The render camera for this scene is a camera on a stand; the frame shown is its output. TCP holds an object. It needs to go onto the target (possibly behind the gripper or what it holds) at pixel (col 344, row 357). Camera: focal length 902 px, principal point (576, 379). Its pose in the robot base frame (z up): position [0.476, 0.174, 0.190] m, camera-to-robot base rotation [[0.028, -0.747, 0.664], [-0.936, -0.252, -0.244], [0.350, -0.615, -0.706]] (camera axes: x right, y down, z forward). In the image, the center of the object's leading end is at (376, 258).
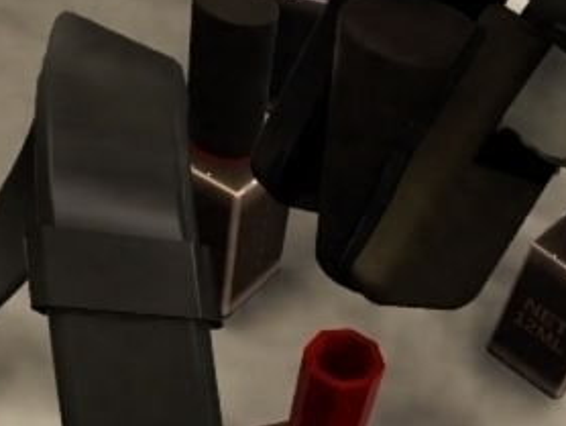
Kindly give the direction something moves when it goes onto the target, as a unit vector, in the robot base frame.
[0.00, 0.00, -1.00]
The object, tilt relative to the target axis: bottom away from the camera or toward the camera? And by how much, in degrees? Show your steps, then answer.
Bottom at (376, 258)
30 mm back along its center line: (408, 64)
If it were straight, that would be at (426, 76)
The difference has a component of 6.2 px away from the camera
At about 4.59 px/mm, that's 6.2 / 4.59 = 1.4 mm
Its top leans asin(1.4 / 30) = 3° that way, so its bottom points toward the camera
So: toward, 3°
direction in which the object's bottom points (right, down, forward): [-0.28, 0.67, 0.69]
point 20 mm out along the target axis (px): (368, 269)
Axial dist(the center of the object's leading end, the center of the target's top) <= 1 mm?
no
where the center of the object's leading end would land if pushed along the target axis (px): (349, 359)
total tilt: 5°
